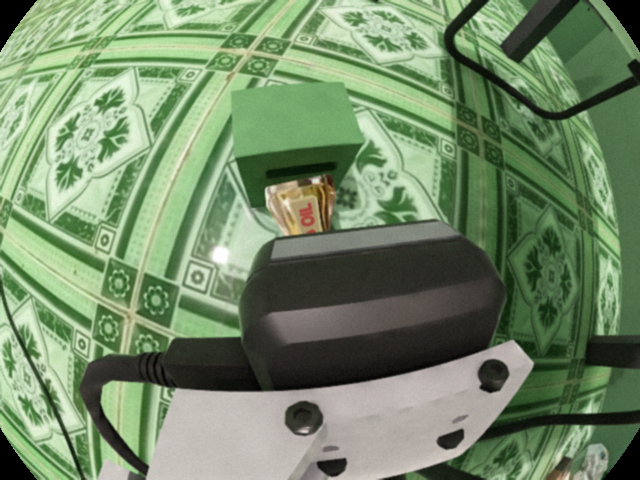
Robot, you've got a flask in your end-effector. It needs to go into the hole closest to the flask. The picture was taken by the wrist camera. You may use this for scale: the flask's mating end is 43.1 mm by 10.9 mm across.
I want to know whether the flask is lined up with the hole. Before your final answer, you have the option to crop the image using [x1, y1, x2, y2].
[230, 100, 390, 260]
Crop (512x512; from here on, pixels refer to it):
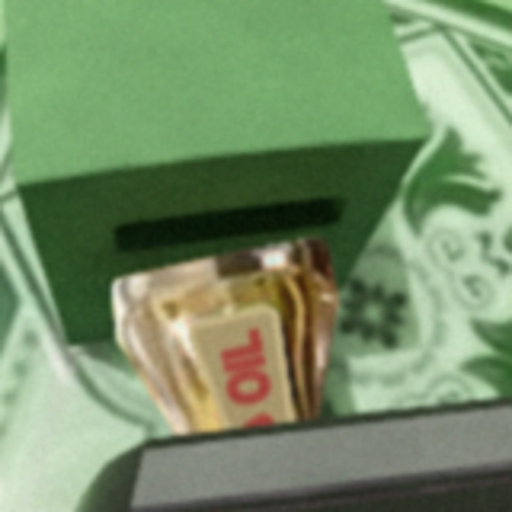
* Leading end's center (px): [218, 261]
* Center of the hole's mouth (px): [231, 223]
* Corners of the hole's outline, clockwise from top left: [112, 225], [351, 195], [337, 224], [115, 254]
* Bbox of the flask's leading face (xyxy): [108, 231, 325, 292]
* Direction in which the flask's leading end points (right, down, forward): [-0.21, -0.97, 0.09]
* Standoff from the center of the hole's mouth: 5 mm
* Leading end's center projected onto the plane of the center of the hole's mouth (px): [214, 240]
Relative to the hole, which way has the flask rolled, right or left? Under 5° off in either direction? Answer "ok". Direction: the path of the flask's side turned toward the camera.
Left
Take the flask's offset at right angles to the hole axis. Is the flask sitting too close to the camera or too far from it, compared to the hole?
Too far
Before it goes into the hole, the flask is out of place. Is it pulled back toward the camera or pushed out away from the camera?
Pushed out
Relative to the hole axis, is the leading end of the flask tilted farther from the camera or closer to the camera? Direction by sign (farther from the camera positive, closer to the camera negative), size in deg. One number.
-4
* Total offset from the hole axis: 7 mm
